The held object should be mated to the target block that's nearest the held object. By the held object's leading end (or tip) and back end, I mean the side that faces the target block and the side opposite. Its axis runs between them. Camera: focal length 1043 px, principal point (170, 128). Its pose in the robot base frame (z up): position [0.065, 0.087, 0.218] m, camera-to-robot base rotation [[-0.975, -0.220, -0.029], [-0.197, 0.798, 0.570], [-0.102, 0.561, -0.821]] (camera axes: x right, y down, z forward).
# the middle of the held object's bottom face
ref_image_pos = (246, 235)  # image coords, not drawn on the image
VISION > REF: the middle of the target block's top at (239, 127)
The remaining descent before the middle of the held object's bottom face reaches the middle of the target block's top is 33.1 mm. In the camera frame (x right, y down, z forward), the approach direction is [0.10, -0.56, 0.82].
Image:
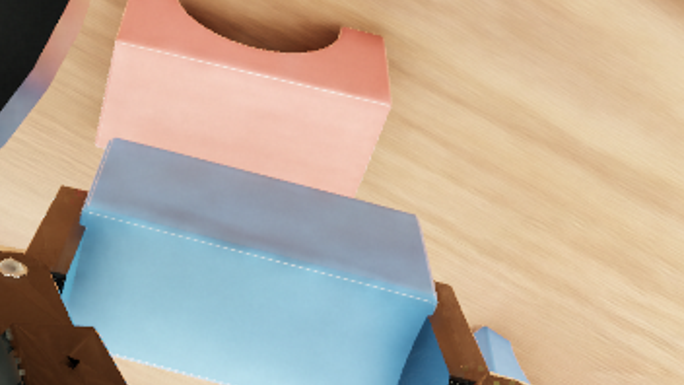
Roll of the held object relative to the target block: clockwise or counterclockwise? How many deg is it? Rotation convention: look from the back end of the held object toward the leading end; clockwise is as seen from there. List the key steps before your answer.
Across its leading end, its midline runs from (95, 196) to (397, 274)
Matched to the target block, that would run from (95, 197) to (398, 273)
So it's rolled about 1° clockwise
Final answer: 1° clockwise
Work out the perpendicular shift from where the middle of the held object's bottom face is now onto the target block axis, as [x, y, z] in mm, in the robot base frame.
[3.5, -1.8, 0.0]
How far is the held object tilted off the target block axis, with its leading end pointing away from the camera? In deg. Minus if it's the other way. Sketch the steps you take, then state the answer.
If it were straight, the held object would be seen about 40° from end-on
It's seen about 31° from end-on
Its back end leans 40 - 31 = 9° towards the camera, so its leading end points away from the camera
Final answer: 9
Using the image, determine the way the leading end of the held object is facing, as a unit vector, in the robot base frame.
[-0.04, 0.15, -0.99]
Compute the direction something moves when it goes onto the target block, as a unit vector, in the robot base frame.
[0.00, 0.00, -1.00]
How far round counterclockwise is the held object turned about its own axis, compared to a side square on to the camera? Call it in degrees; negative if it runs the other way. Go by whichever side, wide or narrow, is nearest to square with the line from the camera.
-11
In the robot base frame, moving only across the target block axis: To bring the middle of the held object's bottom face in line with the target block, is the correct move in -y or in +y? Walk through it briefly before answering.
Move right ≈ -3.1 mm, along [-0.98, -0.18, 0.00]
Move away from the camera ≈ -2.4 mm, along [-0.18, 0.98, 0.00]
y: -3.1 × -0.18 + -2.4 × 0.98 = -1.8 mm
Final answer: -y
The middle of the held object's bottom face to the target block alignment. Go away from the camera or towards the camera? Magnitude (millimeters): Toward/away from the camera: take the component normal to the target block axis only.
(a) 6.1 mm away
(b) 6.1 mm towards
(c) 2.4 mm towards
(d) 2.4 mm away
c
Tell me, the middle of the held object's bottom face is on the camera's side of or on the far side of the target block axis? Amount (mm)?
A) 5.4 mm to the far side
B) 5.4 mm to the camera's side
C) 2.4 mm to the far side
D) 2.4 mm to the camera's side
C
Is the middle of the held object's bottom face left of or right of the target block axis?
right
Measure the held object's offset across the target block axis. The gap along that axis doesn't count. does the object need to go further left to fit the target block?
yes
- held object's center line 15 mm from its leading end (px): (242, 278)
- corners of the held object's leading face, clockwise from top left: (110, 132), (421, 213), (374, 332), (81, 256)
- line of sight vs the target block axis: 34°
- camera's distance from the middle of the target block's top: 22.7 cm
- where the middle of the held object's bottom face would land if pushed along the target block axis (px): (252, 137)
